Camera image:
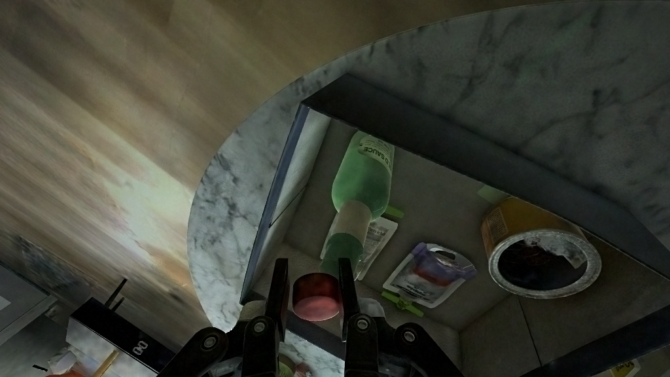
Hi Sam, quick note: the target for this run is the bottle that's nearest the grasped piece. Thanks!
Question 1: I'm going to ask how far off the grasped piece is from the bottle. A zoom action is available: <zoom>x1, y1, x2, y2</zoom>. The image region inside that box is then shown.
<zoom>270, 230, 370, 330</zoom>
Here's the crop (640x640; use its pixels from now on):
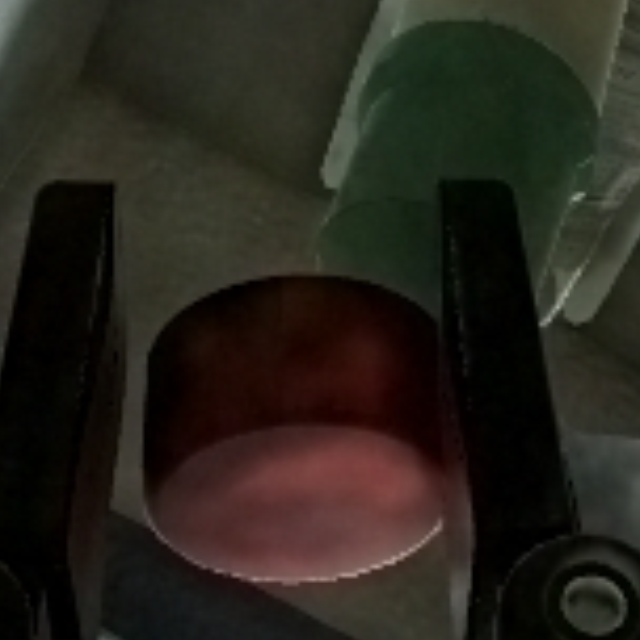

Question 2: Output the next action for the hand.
Tilt the grasped piece's back end 21° to the left, pivoting on its leading end. Move the grasped piece 7.6 mm to the right and 2.2 mm toward the viewer. Then guide it straight on.

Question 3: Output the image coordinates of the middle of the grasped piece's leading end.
(299, 364)

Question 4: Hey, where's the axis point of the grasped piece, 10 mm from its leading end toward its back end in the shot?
(301, 469)

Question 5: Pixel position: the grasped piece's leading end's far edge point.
(268, 449)

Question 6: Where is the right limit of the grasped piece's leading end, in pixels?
(444, 378)

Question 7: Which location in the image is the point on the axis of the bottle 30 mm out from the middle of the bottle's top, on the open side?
(315, 572)

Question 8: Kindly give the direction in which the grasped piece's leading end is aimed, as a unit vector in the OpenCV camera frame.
[-0.07, -0.59, 0.80]

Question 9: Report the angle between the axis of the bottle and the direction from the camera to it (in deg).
51

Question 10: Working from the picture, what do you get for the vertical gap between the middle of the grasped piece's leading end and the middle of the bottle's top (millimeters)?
11.6

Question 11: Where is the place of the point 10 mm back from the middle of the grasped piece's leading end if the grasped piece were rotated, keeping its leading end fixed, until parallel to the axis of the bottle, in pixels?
(258, 459)

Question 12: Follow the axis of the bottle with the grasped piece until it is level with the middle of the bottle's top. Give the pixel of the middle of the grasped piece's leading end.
(341, 265)

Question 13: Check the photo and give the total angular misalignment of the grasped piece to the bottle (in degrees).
21
